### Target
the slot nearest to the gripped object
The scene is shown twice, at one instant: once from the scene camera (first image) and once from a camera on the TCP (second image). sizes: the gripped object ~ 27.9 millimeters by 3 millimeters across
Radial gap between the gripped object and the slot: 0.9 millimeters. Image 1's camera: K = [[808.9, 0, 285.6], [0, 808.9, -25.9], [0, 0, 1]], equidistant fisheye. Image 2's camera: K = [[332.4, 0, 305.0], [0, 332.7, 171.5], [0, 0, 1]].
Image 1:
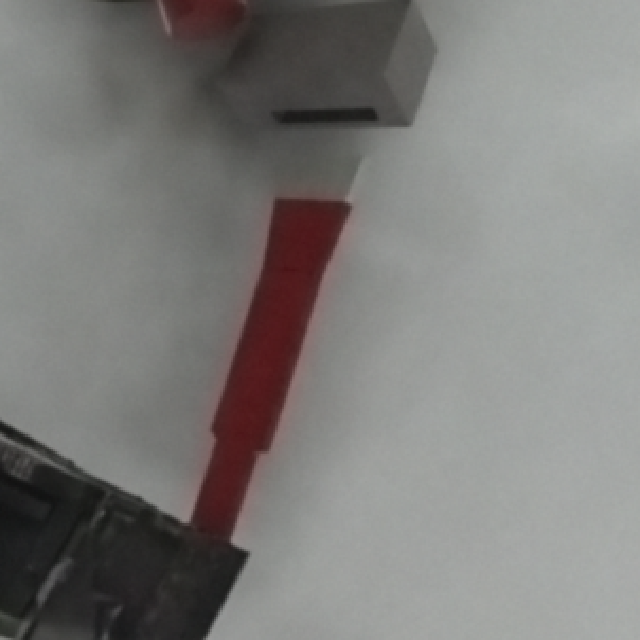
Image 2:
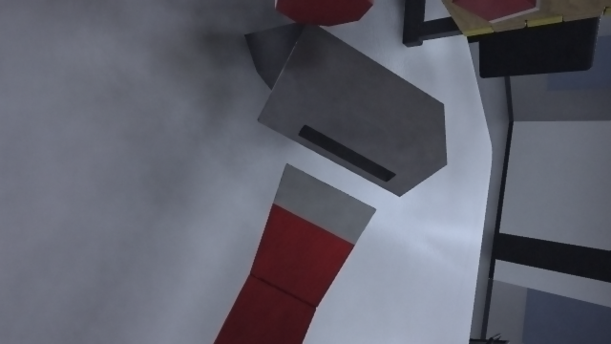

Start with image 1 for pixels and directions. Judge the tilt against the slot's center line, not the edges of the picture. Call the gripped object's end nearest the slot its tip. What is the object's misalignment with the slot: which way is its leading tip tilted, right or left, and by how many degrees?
Left, 6 degrees

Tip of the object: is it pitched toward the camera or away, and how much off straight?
Toward, 16°

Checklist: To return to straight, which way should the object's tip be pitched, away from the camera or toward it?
The tip should be pitched 16° away from the camera.

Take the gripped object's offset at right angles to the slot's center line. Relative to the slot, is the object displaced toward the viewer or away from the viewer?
Away from the viewer

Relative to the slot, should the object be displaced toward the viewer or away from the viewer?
Toward the viewer

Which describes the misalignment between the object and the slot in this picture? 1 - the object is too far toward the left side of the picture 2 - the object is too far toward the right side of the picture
2

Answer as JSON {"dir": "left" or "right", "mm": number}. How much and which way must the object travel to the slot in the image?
{"dir": "left", "mm": 4.4}
